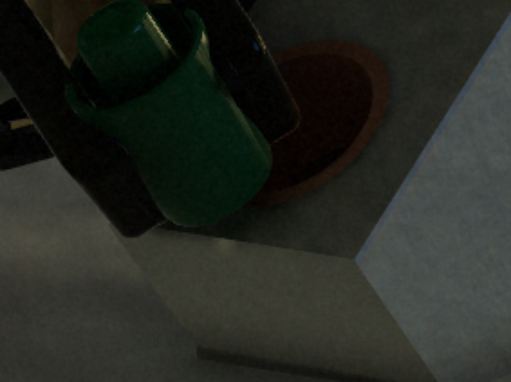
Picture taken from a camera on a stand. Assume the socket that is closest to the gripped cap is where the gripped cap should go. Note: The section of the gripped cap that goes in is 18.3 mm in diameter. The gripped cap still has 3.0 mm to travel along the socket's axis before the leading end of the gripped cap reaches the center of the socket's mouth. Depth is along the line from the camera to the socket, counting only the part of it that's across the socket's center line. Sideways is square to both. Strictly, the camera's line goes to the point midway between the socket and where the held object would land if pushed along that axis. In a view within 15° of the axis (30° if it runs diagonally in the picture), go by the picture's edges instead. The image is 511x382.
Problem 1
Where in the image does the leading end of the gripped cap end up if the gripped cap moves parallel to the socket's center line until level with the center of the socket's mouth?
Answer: (228, 197)

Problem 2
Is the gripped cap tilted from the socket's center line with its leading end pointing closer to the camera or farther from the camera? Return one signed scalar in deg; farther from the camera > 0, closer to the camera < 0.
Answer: -4

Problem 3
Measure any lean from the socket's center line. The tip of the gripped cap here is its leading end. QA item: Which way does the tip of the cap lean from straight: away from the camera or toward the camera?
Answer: The tip leans 4° toward the camera.

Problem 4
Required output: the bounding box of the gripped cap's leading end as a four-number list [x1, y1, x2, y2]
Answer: [161, 135, 274, 228]

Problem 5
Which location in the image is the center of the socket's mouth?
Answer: (289, 122)

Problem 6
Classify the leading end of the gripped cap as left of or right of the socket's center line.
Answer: Left

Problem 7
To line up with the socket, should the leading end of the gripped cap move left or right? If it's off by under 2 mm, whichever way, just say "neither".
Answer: Right

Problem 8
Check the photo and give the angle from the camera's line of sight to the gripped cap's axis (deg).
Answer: 56

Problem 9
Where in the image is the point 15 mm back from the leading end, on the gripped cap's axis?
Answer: (159, 97)

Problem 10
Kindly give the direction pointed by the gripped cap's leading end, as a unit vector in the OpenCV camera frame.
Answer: [0.46, 0.68, 0.57]

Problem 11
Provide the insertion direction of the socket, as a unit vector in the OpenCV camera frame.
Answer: [0.44, 0.64, 0.63]

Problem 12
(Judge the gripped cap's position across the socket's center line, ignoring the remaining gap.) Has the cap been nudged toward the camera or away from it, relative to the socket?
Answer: Toward it

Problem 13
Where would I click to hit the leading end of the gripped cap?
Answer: (218, 181)
